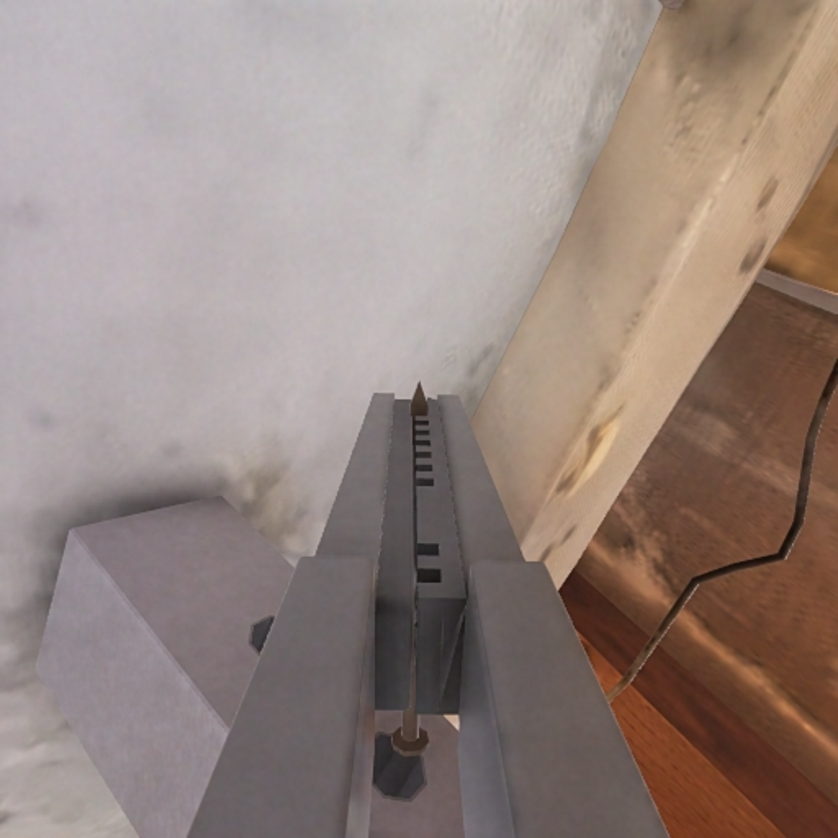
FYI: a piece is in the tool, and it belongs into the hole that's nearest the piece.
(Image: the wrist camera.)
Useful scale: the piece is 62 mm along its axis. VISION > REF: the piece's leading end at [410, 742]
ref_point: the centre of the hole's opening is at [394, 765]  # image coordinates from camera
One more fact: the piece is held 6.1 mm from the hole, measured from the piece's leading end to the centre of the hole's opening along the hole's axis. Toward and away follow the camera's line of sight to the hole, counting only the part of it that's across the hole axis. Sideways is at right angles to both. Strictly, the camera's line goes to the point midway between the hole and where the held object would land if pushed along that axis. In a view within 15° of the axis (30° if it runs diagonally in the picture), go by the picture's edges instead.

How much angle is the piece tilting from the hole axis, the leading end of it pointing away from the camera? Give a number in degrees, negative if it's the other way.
-2.1

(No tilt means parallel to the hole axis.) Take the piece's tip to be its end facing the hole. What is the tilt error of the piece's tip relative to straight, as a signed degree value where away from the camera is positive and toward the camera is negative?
-2.1°

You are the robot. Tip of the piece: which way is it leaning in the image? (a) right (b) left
a

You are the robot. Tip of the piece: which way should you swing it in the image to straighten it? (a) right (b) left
b
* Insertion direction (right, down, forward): [-0.40, 0.85, 0.34]
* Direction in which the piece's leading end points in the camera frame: [-0.03, 0.99, 0.17]
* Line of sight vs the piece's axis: 51.1°
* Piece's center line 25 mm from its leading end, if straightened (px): [473, 636]
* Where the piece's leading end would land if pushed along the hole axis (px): [396, 765]
